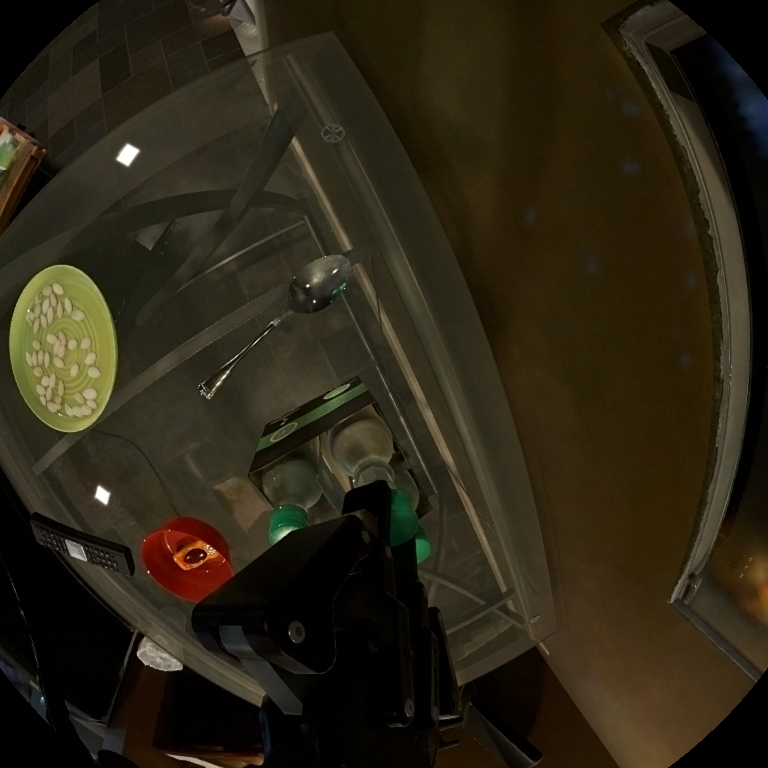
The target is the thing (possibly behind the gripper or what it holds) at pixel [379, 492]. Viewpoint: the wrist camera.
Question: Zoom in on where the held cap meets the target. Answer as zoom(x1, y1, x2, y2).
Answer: zoom(320, 430, 430, 540)
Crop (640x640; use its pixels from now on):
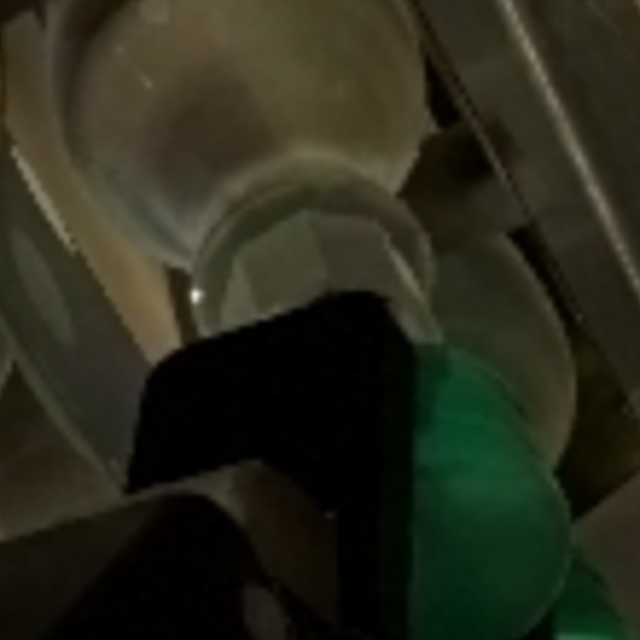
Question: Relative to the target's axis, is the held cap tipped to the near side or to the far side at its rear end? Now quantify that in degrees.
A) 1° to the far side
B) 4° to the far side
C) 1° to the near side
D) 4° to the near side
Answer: B
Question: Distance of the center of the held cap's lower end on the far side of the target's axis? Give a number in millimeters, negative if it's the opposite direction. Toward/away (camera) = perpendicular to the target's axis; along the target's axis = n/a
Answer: -4.8
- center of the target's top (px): (344, 362)
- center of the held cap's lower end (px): (381, 454)
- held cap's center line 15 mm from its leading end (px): (422, 565)
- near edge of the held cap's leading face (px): (339, 348)
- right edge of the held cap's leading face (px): (518, 402)
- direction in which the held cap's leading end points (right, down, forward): [-0.22, -0.30, 0.93]
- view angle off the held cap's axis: 41°
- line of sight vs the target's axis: 34°
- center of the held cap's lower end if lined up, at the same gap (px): (396, 494)
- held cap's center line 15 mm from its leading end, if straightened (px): (422, 556)
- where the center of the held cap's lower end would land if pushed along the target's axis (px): (330, 324)
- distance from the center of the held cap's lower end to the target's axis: 4.8 mm
